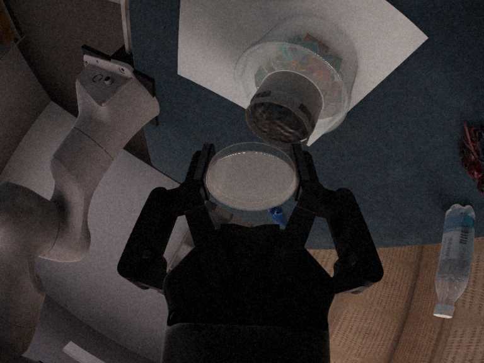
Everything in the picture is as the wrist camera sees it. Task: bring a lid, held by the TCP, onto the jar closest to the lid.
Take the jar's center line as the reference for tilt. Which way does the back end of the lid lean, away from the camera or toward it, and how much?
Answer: Toward the camera, 22.5 degrees.
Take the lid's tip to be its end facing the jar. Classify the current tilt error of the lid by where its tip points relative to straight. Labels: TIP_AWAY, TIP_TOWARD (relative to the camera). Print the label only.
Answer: TIP_AWAY
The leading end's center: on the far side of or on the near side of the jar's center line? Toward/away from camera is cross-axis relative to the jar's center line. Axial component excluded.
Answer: Far side
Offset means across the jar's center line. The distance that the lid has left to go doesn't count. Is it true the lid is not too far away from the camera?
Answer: No
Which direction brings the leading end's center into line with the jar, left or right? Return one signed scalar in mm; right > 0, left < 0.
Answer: -1
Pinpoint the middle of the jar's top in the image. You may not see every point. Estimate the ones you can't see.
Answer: [276, 127]
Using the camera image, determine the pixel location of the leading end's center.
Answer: [251, 176]
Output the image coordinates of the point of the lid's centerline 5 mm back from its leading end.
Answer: [251, 182]
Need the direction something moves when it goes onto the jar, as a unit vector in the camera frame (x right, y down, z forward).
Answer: [0.44, -0.82, 0.36]
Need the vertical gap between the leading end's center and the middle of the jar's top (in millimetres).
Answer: 44 mm
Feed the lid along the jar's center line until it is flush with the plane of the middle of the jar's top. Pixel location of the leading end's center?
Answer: [276, 129]
